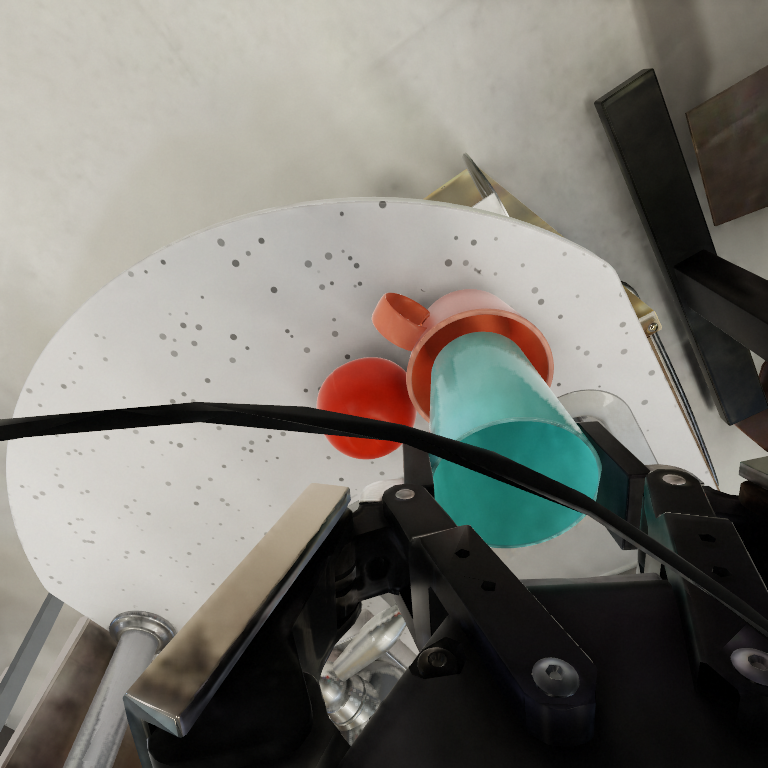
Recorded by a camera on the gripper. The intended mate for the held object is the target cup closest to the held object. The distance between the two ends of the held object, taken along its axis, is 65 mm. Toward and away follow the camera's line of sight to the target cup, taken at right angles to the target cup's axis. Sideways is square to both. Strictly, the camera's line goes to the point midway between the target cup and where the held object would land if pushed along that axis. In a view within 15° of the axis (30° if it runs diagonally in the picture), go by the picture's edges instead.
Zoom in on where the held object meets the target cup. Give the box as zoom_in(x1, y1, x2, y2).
zoom_in(320, 300, 600, 580)
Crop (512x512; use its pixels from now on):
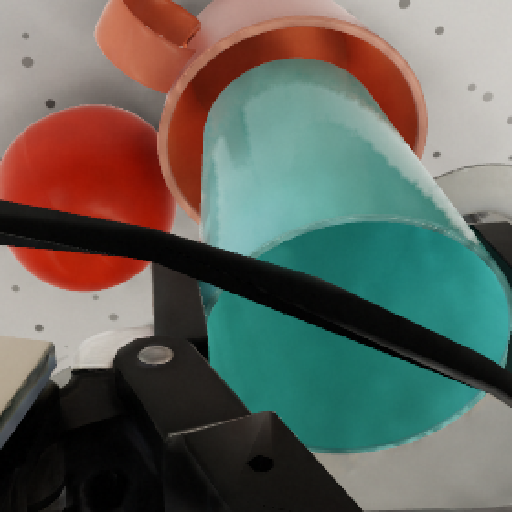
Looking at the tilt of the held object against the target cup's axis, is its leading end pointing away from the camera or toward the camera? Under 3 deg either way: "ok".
ok
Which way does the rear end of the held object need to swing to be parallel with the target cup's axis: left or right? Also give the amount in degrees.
Right, 1 deg
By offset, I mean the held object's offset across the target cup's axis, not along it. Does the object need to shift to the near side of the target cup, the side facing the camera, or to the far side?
far
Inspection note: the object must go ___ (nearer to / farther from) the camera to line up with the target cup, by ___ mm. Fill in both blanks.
Farther from, 3.6 mm
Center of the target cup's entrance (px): (292, 143)
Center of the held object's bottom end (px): (289, 134)
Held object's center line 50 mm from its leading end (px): (334, 283)
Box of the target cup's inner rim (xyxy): [168, 28, 418, 244]
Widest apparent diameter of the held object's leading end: 176 px
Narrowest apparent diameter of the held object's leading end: 148 px
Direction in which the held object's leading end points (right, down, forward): [0.01, -0.52, 0.86]
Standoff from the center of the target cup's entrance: 2.0 mm
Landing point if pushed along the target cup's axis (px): (288, 129)
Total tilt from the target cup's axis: 1 deg
